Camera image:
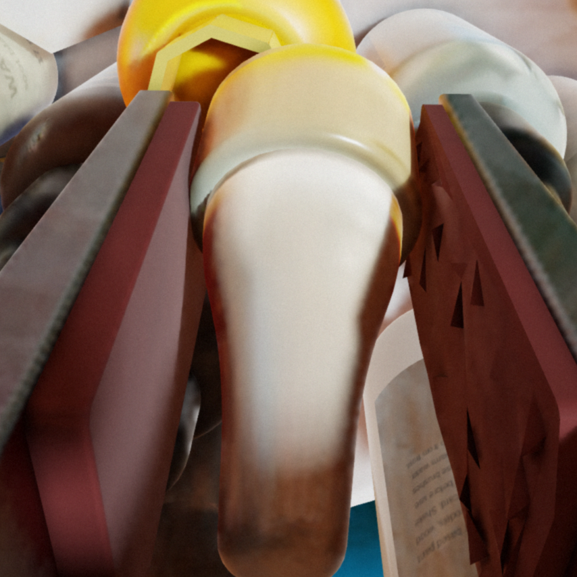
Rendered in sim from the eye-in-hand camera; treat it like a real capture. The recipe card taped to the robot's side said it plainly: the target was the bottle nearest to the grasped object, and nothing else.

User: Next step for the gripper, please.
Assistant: Tilt the grasped object's back end 2.0° right and 18.9° toward the top of the picture, pivoting on its leading end. Shift the grasped object 11 mm left and 3 mm toward the top of the picture. Then slide it straight on.

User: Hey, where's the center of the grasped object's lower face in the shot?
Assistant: (309, 134)

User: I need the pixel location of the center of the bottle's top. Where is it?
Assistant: (219, 102)

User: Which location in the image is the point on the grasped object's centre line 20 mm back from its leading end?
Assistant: (301, 265)

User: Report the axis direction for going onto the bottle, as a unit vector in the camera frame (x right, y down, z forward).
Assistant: [0.00, -0.33, 0.95]

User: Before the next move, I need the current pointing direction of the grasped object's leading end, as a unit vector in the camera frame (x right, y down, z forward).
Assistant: [0.03, -0.61, 0.79]

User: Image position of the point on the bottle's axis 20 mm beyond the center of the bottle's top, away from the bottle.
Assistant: (190, 154)

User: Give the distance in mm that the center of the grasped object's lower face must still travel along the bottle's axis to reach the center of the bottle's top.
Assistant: 5 mm

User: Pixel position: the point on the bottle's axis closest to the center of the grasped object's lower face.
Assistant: (213, 112)

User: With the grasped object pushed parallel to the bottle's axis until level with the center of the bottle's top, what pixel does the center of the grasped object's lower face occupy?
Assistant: (309, 123)

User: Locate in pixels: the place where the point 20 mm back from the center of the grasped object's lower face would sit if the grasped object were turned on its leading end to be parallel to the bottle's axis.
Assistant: (309, 201)
